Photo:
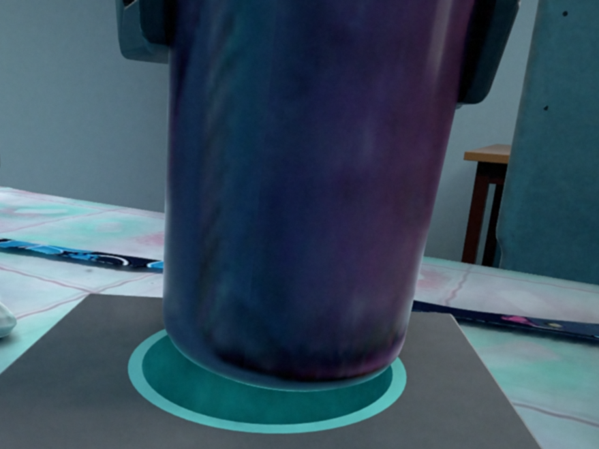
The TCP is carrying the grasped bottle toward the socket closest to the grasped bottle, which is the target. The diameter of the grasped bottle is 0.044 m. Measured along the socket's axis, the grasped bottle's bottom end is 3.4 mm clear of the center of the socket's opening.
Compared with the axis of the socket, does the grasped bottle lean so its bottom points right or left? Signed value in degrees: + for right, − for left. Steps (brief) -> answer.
Bottom at (281, 339)
50 mm back along its center line: (317, 43)
If it were straight, that would be at (296, 42)
The difference has a component of 20.9 px right
At about 6.53 px/mm, that's 20.9 / 6.53 = 3.2 mm
Its upper end leans asin(3.2 / 50) = 4° that way, so its bottom points left
So: -4
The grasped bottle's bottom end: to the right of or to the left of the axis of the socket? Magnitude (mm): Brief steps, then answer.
Bottom at (281, 339), socket at (267, 359)
Gap along the axis ≈ 3.4 mm
Pushed straight in, it lands at (280, 355)
Its miss has a component of 12.1 px right
Scale that way ≈ 5.33 px/mm
Offset = 12.1 / 5.33 = 2.3 mm
So: Right, 2.3 mm
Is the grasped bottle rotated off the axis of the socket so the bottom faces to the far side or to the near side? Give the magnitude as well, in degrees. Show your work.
If it were straight, the grasped bottle would be seen about 67° from end-on
It's seen about 64° from end-on
Its upper end leans 67 - 64 = 3° to the near side, so its bottom points to the far side
So: Far side, 3 degrees
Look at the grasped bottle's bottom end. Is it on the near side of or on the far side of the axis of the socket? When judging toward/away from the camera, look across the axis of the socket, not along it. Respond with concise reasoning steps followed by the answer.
Bottom at (281, 339), socket at (267, 359)
Gap along the axis ≈ 3.4 mm
Pushed straight in, it lands at (280, 355)
Its miss has a component of 4.9 px to the far side
Scale that way ≈ 2.22 px/mm
Offset = 4.9 / 2.22 = 2.2 mm
So: Far side
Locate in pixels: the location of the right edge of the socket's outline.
(391, 365)
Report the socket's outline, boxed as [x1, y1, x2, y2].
[142, 316, 392, 424]
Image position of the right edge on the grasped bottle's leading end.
(390, 350)
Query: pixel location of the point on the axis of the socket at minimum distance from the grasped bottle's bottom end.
(268, 343)
